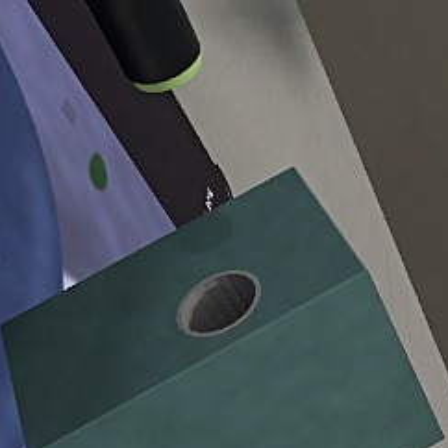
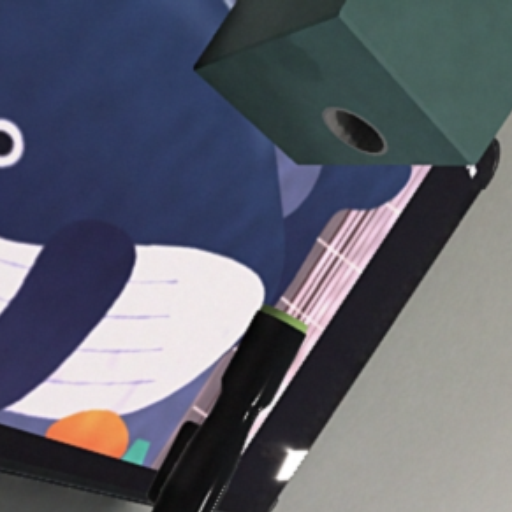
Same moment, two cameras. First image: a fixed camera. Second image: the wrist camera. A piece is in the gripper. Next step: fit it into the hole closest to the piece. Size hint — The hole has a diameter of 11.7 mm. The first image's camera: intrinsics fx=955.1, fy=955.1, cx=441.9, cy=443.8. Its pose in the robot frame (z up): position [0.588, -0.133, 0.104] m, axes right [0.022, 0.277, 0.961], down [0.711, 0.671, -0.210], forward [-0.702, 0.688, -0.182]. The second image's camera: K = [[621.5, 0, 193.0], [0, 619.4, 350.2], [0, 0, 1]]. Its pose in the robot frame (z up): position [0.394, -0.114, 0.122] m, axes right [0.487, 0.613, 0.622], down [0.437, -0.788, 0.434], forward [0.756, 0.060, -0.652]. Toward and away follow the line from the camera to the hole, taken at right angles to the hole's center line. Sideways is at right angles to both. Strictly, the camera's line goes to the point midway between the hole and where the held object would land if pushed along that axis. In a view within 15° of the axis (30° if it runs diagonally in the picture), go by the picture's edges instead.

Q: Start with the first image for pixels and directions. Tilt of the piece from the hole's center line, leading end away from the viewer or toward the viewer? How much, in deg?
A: 6° away
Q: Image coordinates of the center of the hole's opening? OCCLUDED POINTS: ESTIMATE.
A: [218, 302]
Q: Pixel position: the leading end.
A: [167, 69]
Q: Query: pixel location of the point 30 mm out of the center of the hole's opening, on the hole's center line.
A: [107, 131]
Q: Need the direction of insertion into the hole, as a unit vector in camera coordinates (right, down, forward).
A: [0.27, 0.58, 0.76]
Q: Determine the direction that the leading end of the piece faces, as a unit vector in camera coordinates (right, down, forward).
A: [0.19, 0.54, 0.82]
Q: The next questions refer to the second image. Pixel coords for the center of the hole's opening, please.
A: [354, 132]
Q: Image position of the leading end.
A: [285, 315]
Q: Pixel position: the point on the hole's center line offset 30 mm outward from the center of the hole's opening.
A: [260, 272]
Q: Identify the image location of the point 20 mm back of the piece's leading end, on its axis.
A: [230, 420]
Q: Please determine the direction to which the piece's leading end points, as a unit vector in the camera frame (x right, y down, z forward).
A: [0.46, -0.89, -0.03]
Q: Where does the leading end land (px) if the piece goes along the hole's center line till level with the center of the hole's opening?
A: [402, 141]
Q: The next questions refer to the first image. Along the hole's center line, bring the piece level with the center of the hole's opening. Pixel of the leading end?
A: [285, 281]
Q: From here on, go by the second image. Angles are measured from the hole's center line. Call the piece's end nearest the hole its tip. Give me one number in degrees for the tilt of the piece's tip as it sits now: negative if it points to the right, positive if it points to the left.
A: +6°
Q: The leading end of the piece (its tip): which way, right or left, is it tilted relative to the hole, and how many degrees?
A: Left, 6°
